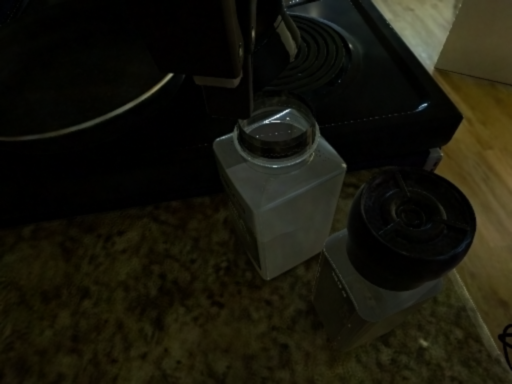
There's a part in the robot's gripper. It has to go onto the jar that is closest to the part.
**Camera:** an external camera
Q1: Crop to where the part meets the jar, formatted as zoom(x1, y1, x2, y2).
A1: zoom(160, 0, 380, 220)
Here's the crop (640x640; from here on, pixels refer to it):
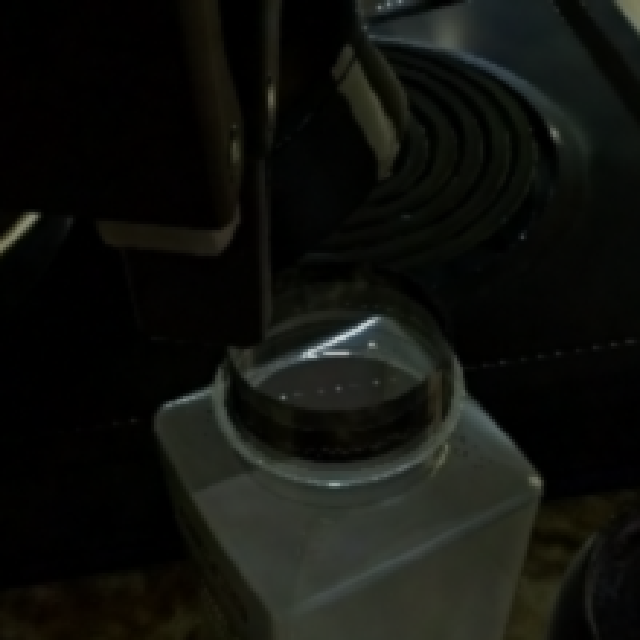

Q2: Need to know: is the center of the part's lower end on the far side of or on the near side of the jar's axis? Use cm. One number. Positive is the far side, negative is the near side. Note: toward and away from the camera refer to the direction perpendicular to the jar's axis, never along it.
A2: -0.18

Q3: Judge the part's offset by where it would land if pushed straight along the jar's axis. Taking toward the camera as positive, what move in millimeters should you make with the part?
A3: -1.8 mm

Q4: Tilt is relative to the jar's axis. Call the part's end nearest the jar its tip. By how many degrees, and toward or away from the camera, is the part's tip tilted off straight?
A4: 3 degrees, toward the camera.

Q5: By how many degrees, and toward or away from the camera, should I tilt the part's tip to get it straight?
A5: 3 degrees, away from the camera.

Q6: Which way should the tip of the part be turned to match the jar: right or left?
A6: Left

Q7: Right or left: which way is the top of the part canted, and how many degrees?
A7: Left, 27 degrees
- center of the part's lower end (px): [268, 187]
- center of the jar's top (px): [336, 331]
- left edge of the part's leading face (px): [145, 258]
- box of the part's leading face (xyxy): [145, 77, 410, 303]
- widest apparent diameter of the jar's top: 235 px
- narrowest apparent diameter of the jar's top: 158 px
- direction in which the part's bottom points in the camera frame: [0.52, 0.52, 0.67]
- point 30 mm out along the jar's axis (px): [332, 203]
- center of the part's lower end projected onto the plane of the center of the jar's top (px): [282, 340]
